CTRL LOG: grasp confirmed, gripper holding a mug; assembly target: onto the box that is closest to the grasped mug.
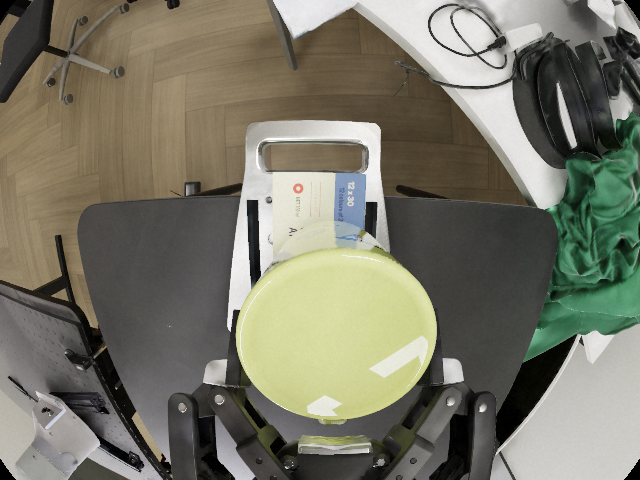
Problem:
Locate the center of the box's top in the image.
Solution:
(316, 297)
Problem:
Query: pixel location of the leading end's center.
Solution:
(331, 279)
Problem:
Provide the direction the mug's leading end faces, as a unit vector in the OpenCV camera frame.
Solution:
[0.01, -0.17, 0.99]
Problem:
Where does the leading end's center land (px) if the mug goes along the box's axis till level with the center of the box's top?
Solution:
(330, 269)
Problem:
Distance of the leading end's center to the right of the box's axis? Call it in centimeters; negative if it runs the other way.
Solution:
+1.17
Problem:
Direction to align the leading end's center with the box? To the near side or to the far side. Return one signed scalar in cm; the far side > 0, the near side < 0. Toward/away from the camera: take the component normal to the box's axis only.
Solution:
+2.54
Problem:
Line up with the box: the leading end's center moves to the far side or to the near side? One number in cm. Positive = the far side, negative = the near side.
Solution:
+2.54
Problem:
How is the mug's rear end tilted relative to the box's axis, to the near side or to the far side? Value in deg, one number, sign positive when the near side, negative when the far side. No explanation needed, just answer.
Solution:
+4.0
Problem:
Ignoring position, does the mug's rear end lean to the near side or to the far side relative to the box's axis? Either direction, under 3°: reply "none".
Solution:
near side
